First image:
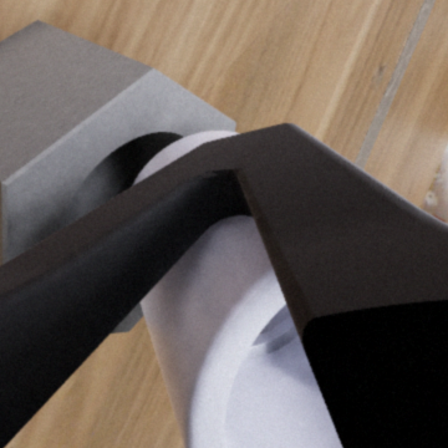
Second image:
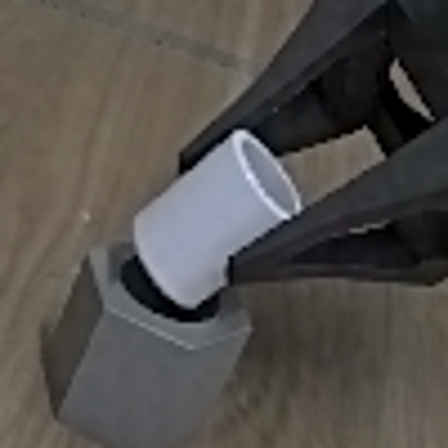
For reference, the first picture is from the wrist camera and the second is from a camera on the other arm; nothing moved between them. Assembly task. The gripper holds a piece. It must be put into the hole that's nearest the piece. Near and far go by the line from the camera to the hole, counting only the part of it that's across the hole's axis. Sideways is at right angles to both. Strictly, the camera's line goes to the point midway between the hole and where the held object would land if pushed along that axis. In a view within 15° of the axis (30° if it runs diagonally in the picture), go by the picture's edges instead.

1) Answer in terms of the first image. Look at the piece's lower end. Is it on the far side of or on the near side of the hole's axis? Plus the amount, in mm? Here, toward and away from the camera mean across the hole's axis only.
Far side, 3.0 mm
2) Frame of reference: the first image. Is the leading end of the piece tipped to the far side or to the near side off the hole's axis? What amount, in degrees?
Far side, 27.6°
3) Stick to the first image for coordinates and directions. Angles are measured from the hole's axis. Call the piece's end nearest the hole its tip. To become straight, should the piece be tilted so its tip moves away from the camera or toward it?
It should be tilted so its tip moves toward the camera.
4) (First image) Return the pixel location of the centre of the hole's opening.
(141, 215)
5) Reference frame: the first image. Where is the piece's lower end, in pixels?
(208, 214)
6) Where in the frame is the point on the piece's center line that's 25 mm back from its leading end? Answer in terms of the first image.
(269, 288)
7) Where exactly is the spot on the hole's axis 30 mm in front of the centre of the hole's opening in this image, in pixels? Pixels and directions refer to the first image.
(261, 309)
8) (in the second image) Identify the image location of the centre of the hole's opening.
(170, 287)
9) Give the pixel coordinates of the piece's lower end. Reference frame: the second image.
(164, 261)
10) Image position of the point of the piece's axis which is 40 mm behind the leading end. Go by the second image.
(264, 181)
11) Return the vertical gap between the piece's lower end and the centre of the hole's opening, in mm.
10.9 mm
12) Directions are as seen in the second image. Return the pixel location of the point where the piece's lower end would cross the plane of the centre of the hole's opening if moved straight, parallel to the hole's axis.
(151, 291)
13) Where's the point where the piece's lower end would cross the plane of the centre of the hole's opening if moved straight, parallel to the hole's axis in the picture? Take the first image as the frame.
(171, 189)
